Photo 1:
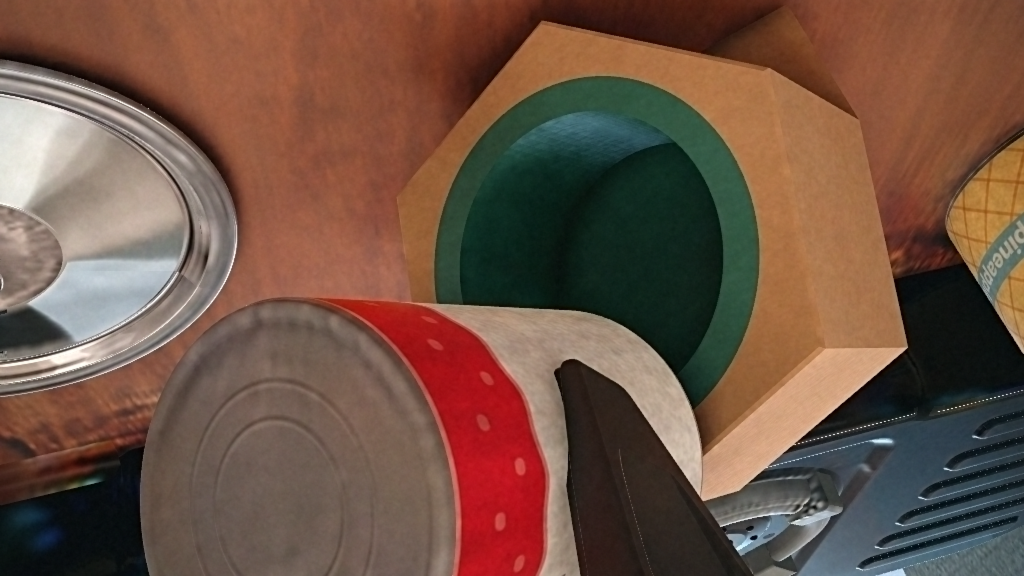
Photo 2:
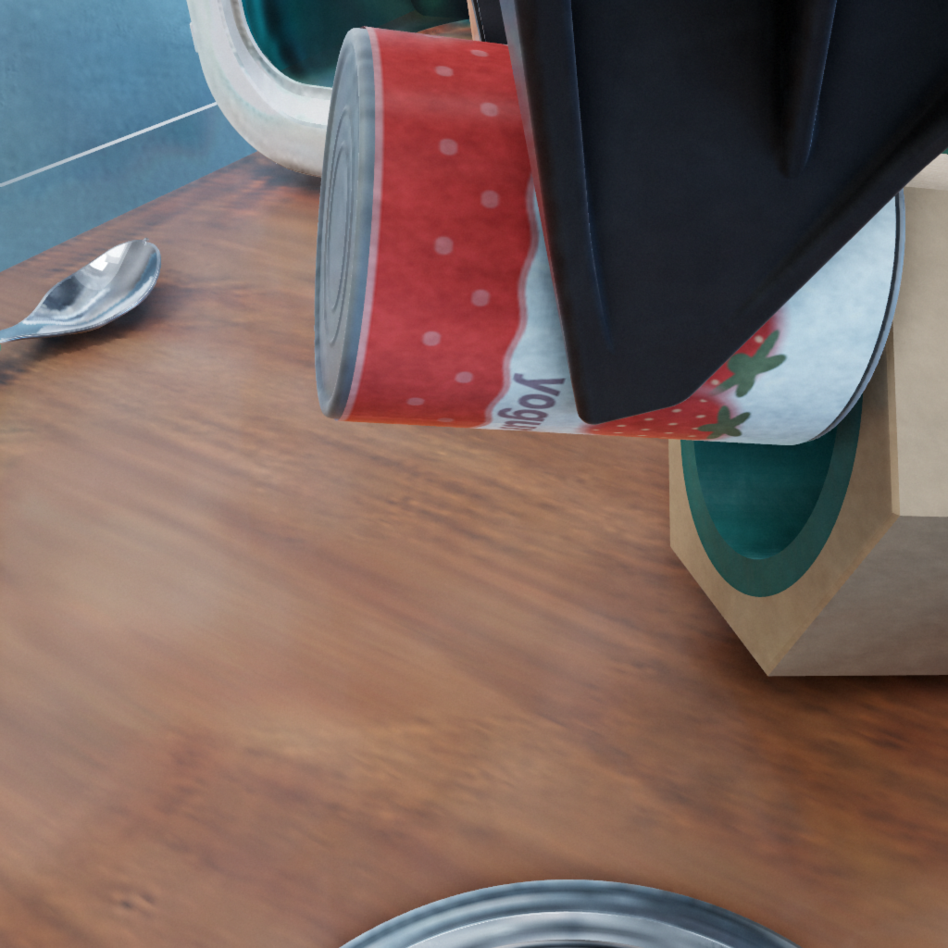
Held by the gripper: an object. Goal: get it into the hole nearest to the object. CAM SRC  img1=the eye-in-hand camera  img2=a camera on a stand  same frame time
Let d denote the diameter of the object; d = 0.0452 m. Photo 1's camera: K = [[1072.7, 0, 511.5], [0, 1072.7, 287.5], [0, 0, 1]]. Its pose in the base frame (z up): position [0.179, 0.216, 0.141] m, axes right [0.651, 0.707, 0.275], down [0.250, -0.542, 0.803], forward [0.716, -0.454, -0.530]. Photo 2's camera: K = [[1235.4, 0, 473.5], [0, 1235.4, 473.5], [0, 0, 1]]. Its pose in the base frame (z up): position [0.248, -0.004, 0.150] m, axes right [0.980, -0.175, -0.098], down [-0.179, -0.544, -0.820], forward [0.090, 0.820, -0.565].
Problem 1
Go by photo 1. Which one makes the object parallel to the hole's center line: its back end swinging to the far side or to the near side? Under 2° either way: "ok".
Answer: ok

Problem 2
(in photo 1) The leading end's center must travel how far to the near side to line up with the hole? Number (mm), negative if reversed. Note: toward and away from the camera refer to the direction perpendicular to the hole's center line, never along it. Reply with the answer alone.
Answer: -0.6

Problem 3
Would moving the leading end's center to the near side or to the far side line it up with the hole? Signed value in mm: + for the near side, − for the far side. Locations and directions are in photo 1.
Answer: -0.6

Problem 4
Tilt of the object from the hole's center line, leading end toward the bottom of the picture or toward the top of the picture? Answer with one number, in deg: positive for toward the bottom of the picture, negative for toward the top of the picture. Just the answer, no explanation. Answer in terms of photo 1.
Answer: 0

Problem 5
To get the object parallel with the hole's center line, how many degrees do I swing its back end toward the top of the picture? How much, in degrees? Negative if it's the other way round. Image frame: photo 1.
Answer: 0
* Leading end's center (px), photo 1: (568, 458)
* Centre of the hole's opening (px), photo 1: (580, 262)
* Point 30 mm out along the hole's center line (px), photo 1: (469, 248)
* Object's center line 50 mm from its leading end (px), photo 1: (346, 498)
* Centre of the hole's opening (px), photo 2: (757, 398)
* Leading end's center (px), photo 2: (809, 270)
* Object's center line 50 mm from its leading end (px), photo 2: (428, 236)
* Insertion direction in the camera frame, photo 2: [0.97, 0.03, 0.23]
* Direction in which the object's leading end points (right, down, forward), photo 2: [0.97, 0.05, 0.22]
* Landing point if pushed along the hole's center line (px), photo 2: (853, 274)
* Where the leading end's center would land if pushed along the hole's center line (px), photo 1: (589, 454)
